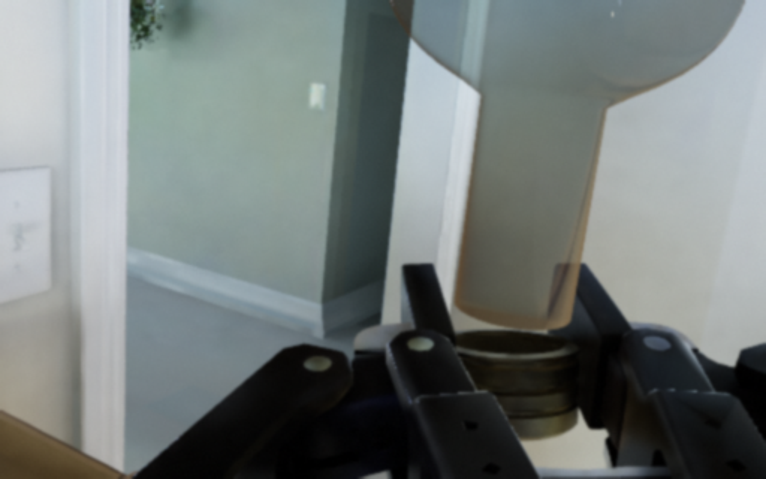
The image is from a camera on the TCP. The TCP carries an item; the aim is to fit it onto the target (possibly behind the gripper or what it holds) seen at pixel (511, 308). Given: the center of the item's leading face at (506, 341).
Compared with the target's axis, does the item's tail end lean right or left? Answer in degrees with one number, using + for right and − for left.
7
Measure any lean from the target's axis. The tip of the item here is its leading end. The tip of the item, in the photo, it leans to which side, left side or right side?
left
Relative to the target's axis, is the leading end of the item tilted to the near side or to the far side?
far side
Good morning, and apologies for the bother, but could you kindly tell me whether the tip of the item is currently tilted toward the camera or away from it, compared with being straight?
Away
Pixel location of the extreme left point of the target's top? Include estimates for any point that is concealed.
(453, 299)
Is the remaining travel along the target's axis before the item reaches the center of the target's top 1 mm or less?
no
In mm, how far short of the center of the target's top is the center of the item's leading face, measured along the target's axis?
7.3 mm
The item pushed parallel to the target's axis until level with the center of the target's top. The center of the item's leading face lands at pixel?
(511, 309)
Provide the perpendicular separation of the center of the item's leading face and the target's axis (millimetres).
0.7 mm
